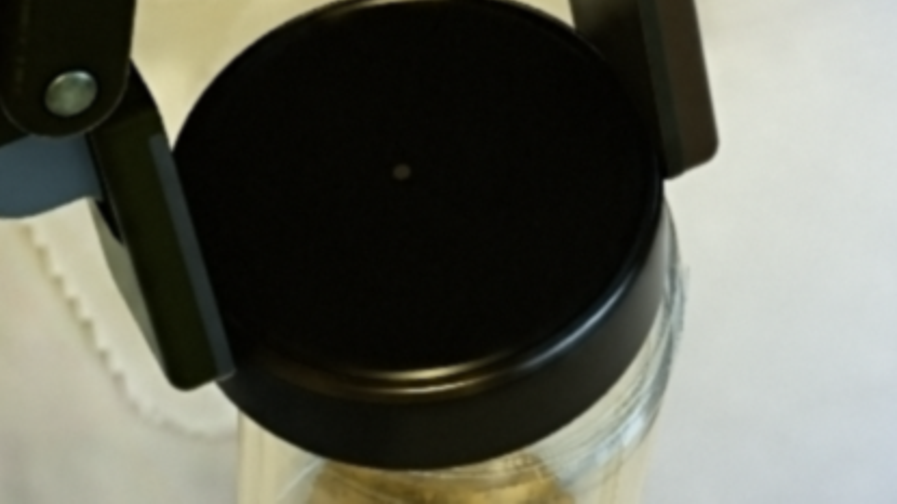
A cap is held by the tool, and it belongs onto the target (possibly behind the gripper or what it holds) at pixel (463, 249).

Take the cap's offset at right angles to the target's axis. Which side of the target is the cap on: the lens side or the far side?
the lens side

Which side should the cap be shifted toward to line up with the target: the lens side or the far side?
the far side

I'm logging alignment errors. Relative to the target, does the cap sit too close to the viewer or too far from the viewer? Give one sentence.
It sits too close to the viewer.

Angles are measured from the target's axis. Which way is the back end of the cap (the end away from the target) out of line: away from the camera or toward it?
Away from the camera

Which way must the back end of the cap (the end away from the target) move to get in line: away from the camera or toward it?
Toward it

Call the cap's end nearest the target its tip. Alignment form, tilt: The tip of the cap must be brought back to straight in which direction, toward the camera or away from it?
The tip must be brought back 7.1° away from the camera.

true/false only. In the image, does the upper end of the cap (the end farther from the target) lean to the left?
true

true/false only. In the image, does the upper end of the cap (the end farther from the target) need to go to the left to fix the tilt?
false

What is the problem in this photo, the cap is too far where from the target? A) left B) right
A

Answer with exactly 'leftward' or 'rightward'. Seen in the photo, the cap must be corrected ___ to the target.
rightward

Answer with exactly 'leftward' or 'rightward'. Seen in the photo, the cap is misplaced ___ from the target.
leftward
